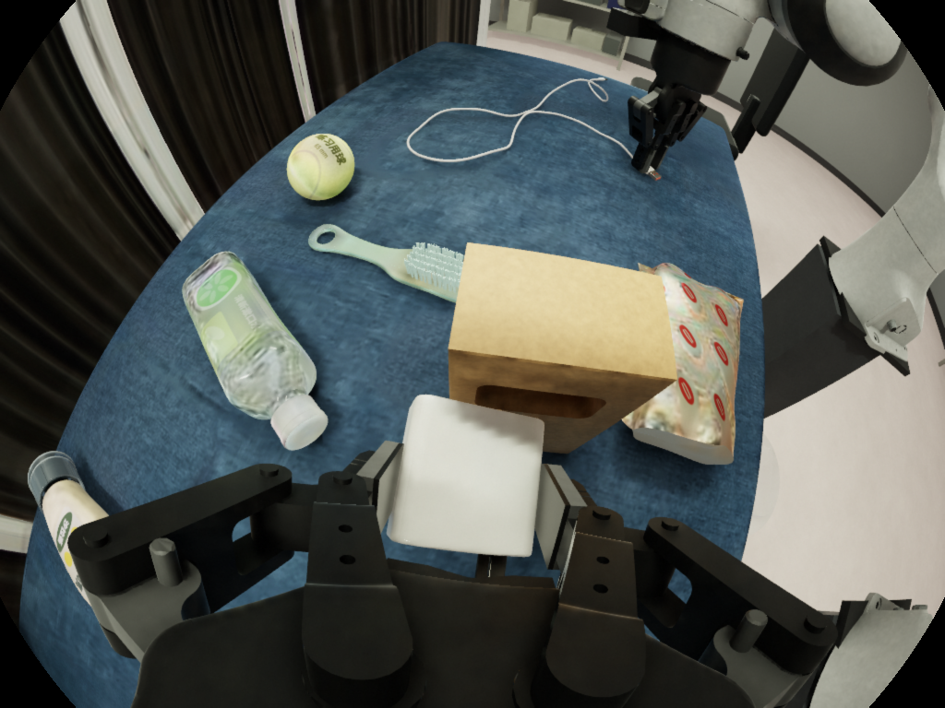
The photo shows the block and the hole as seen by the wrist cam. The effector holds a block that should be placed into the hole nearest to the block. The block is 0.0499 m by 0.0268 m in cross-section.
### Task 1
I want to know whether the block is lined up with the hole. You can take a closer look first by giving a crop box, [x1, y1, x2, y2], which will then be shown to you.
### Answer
[290, 180, 750, 640]
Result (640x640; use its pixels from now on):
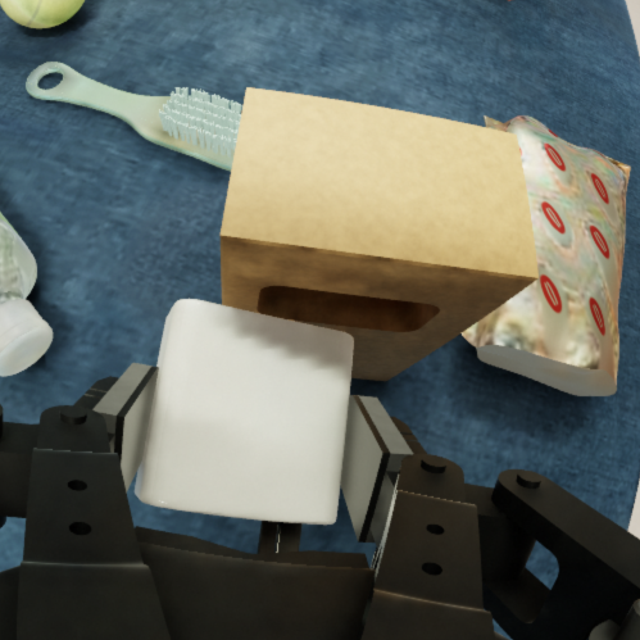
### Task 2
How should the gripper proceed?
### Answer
Roll the block 15° anticlockwise, as seen from its tail end. Shift the block 23.9 mm to the right and 3.0 mm further from the camera. Then push it straight in.
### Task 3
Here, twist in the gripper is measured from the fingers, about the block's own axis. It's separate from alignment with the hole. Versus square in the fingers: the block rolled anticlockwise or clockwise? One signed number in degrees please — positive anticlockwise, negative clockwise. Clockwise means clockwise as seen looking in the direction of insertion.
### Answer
-14
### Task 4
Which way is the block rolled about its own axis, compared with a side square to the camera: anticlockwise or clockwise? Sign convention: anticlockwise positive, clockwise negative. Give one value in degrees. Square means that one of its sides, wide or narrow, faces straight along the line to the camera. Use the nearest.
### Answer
-16
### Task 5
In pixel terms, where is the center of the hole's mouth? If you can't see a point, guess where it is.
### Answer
(346, 311)
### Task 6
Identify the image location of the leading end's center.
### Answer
(259, 327)
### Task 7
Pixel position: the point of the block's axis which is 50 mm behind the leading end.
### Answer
(233, 509)
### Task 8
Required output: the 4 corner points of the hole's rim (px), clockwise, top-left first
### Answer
(261, 283), (447, 306), (413, 333), (255, 315)
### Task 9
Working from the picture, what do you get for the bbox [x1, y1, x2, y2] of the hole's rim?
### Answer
[255, 283, 447, 333]
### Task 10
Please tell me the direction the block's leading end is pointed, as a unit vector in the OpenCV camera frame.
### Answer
[0.13, -0.89, 0.43]
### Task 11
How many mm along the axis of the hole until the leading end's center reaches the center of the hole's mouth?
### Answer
8.0 mm
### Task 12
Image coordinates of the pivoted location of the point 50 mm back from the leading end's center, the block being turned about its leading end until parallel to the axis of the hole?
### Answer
(235, 510)
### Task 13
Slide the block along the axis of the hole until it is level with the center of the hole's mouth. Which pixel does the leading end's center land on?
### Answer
(262, 300)
